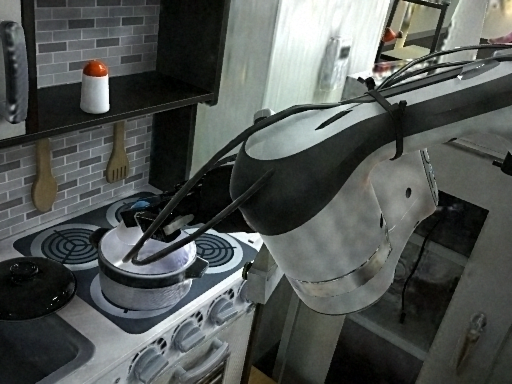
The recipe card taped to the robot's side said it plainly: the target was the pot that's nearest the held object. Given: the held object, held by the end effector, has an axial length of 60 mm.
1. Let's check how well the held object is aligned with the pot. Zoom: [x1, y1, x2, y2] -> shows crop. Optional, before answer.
[0, 130, 250, 380]
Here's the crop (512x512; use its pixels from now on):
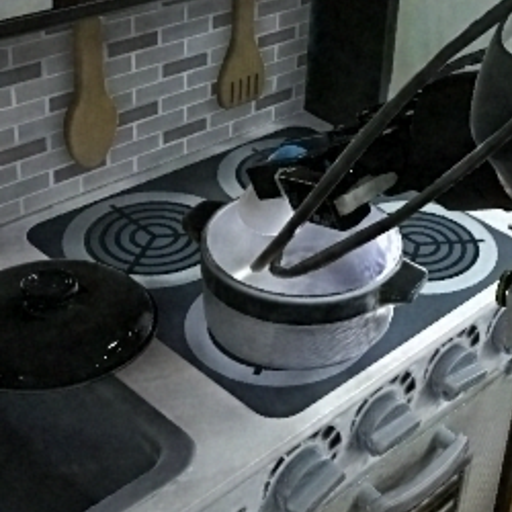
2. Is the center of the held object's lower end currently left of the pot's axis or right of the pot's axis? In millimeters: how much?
26.5 mm left
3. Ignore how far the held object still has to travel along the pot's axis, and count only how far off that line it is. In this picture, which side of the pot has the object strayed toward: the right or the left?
It has strayed toward the left.
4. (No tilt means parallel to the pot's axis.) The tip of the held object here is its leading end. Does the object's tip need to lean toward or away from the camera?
It needs to lean toward the camera.
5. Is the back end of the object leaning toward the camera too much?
Yes
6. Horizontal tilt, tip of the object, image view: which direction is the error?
Left
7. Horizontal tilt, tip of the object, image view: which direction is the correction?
Right
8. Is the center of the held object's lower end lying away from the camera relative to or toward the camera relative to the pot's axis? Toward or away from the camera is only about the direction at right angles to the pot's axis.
Away
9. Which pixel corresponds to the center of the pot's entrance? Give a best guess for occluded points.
(304, 237)
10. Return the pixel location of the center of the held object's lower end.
(262, 214)
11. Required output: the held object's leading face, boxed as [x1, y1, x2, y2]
[236, 193, 287, 236]
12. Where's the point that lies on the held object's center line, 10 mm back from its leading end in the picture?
(268, 205)
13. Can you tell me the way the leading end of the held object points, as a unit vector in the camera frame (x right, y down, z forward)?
[-0.52, 0.63, 0.57]
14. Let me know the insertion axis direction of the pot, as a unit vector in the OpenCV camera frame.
[-0.15, 0.88, 0.46]
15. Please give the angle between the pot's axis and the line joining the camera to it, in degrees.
55.7
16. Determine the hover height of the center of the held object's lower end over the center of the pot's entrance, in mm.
8.4
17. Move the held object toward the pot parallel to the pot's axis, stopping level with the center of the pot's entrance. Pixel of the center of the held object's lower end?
(261, 226)
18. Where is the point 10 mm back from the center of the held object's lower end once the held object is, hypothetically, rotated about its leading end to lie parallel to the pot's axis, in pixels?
(262, 201)
